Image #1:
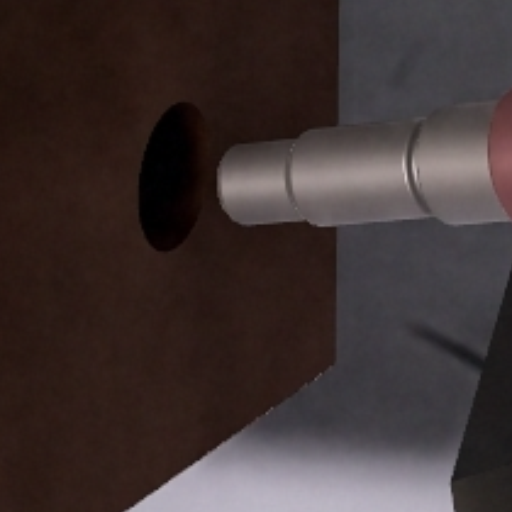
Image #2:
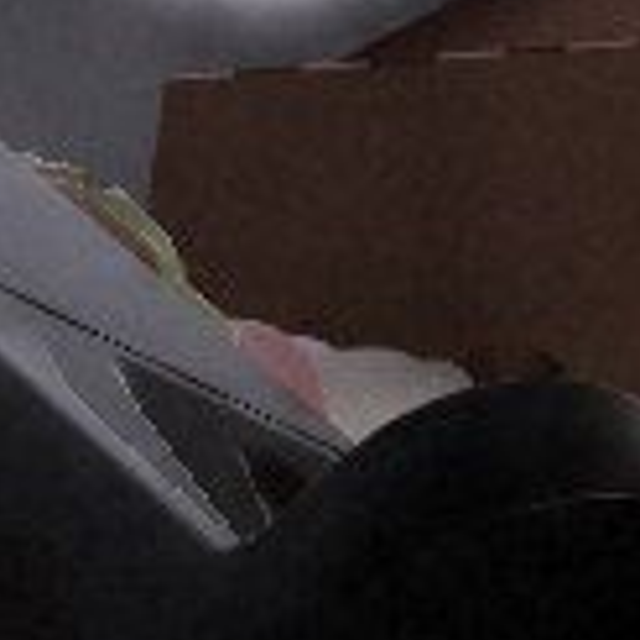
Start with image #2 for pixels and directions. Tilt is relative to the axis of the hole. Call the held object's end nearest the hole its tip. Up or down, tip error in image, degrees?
Up 11°
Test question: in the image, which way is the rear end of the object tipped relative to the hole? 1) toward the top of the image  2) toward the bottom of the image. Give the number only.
2
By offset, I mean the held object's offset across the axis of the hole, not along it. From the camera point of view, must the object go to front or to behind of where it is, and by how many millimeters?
To front, 2.5 mm
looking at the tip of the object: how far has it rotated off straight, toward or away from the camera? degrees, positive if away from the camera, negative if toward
+11°
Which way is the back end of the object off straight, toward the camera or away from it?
Toward the camera, by 11°.
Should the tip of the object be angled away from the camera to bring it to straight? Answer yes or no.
no
